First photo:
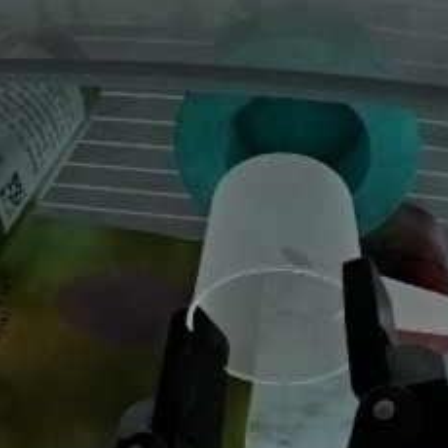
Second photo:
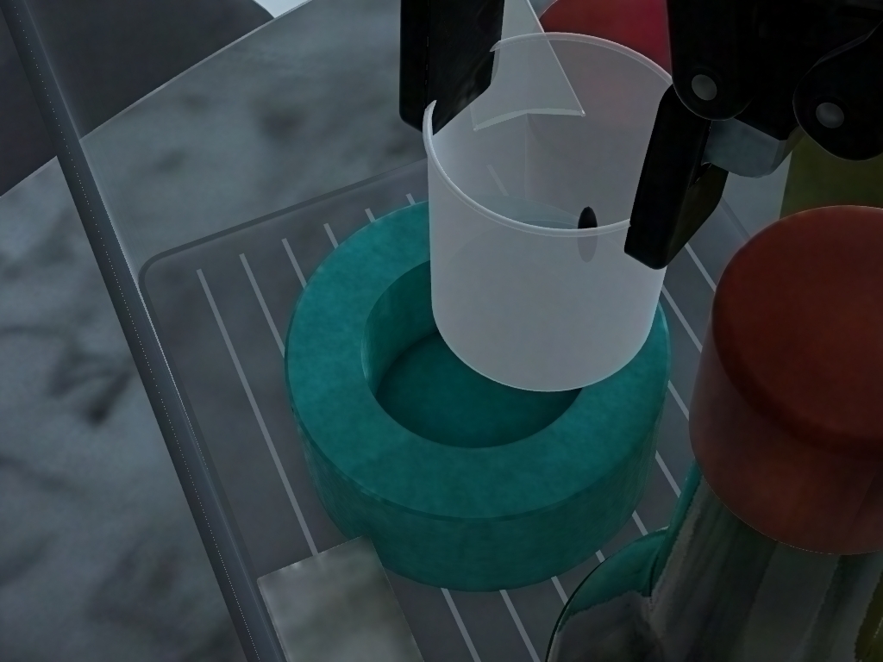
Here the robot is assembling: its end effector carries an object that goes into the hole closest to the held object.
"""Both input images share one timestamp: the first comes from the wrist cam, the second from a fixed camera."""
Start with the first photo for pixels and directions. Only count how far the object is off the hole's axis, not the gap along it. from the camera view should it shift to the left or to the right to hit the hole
to the right

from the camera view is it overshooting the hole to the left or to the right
to the left

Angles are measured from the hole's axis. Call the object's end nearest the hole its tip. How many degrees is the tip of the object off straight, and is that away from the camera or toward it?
4.3°, toward the camera

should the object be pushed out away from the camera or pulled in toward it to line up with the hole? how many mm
pulled in toward the camera, 13.2 mm

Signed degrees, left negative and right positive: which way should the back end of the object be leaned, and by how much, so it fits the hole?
-1.7°
